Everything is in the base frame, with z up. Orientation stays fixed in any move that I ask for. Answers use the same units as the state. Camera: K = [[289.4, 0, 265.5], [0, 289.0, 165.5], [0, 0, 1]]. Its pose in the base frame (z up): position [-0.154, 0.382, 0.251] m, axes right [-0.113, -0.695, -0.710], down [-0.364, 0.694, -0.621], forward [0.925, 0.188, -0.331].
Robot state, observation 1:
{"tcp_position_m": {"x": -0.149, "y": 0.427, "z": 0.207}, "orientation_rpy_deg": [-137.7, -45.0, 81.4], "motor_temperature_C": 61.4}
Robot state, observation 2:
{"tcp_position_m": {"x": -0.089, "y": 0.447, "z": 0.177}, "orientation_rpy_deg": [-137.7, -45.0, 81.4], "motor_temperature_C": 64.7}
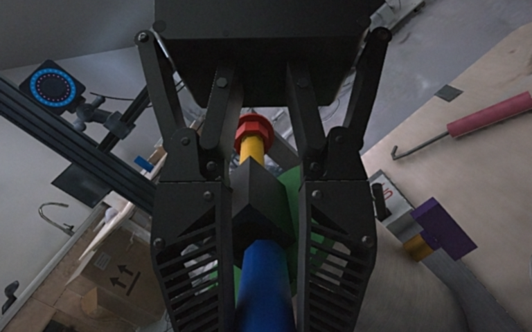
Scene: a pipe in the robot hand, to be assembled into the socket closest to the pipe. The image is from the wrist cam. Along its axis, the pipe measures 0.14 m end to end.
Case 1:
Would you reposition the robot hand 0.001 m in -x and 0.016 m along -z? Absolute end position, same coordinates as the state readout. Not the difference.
{"x": -0.090, "y": 0.447, "z": 0.161}
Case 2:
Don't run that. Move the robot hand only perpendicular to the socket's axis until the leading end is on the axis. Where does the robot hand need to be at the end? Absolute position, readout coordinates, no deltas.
{"x": -0.089, "y": 0.450, "z": 0.186}
